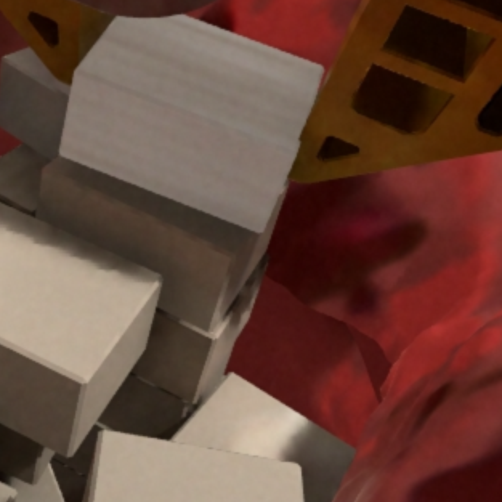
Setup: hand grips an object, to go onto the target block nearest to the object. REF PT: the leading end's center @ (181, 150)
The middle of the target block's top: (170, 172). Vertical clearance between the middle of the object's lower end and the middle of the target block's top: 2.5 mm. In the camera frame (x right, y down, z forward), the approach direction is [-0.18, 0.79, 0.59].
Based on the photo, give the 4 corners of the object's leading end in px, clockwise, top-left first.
(113, 75), (293, 143), (261, 237), (56, 157)

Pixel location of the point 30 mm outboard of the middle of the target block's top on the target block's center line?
(209, 11)

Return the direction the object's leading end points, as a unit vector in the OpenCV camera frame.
[-0.22, 0.72, 0.66]

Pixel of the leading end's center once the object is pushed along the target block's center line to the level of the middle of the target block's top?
(178, 161)

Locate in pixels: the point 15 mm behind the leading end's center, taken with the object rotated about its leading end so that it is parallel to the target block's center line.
(200, 74)

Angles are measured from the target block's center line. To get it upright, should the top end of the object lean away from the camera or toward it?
away

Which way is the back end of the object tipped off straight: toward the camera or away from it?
The back end is tipped toward the camera.

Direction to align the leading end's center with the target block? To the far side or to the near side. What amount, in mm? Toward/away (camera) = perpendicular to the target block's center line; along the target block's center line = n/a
Near side, 3.8 mm

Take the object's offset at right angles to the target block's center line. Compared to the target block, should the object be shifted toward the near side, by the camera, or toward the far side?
Toward the near side, 3.8 mm.

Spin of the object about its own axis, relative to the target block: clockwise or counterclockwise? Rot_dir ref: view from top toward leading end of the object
Counterclockwise

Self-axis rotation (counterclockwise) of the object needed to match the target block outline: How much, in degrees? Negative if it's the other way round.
-9.6

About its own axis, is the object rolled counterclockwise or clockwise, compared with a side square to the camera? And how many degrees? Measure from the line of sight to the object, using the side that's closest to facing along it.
Clockwise, 5.8°

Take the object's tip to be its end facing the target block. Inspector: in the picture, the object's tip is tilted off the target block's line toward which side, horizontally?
Left

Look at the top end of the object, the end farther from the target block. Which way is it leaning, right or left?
Right
